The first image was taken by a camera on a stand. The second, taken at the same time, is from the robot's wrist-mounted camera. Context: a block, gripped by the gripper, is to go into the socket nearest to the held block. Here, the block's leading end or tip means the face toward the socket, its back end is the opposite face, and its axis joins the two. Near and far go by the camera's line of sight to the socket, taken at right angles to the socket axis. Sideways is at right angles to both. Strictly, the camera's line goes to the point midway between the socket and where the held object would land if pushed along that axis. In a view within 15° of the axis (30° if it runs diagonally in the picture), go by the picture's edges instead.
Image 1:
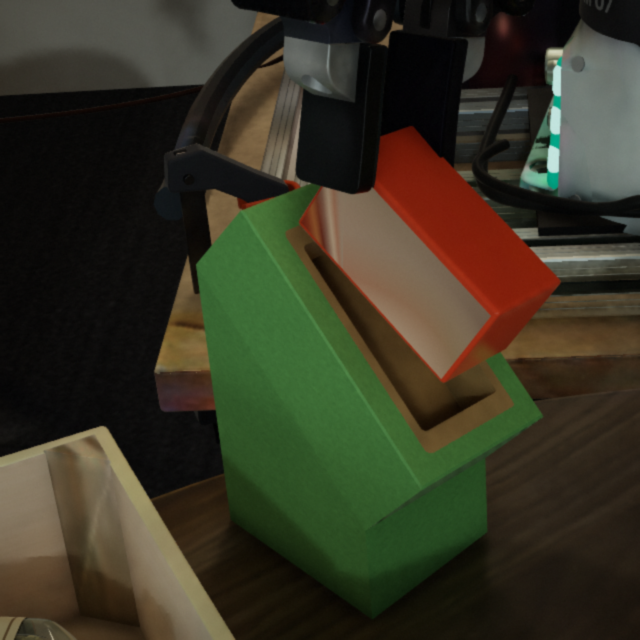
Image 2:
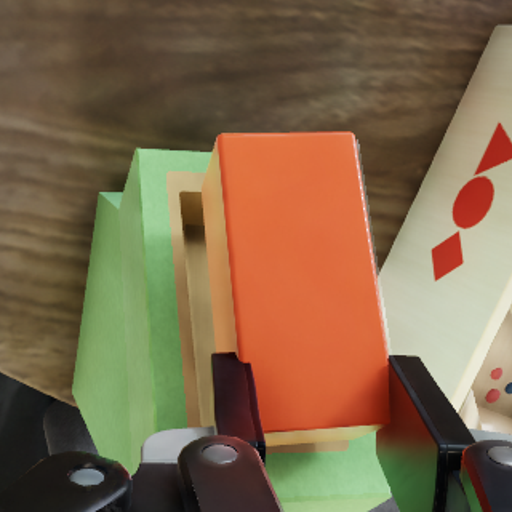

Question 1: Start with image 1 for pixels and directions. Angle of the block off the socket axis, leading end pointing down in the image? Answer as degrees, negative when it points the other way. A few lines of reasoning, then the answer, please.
Leading end at (401, 286)
20 mm back along its center line: (435, 237)
If it were straight, that would be at (439, 250)
The difference has a component of 12.3 px up in the image
At about 3.84 px/mm, that's 12.3 / 3.84 = 3.2 mm
Its back end leans asin(3.2 / 20) = 9° that way, so its leading end points down in the image
Answer: 9

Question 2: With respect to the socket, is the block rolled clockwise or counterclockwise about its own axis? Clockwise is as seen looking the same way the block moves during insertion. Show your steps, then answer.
Across its leading end, its midline runs from (330, 209) to (474, 367)
Matched to the socket, that would run from (332, 208) to (472, 368)
So it's rolled about 2° counterclockwise
Answer: Counterclockwise

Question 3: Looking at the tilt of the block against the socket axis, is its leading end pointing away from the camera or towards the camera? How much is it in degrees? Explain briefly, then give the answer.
Leading end at (401, 286)
20 mm back along its center line: (435, 237)
If it were straight, that would be at (439, 250)
The difference has a component of 7.2 px away from the camera
At about 2.71 px/mm, that's 7.2 / 2.71 = 2.7 mm
Its back end leans asin(2.7 / 20) = 8° that way, so its leading end points towards the camera
Answer: 8° towards

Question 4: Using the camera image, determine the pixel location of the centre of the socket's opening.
(400, 319)

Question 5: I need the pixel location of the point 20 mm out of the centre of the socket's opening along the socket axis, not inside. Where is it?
(438, 285)

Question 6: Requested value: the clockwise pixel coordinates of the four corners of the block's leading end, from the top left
(295, 223), (364, 196), (506, 349), (441, 385)

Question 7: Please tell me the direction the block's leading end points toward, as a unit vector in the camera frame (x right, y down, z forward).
[-0.42, 0.63, 0.66]

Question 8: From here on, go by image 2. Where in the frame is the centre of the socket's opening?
(252, 301)

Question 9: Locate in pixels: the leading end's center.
(275, 308)

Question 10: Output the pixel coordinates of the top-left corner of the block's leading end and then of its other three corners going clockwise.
(200, 186), (321, 183), (356, 439), (223, 449)

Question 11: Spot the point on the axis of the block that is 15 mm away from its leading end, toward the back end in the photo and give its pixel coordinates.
(291, 290)

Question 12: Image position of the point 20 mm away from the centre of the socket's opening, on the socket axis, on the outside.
(277, 262)

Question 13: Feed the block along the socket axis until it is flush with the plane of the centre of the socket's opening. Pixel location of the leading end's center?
(263, 325)

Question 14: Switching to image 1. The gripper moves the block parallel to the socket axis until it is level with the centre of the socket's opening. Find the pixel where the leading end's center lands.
(383, 303)

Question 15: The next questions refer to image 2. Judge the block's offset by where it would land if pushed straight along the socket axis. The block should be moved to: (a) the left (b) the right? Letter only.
a

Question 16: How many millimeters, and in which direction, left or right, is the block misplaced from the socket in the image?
2.5 mm, right
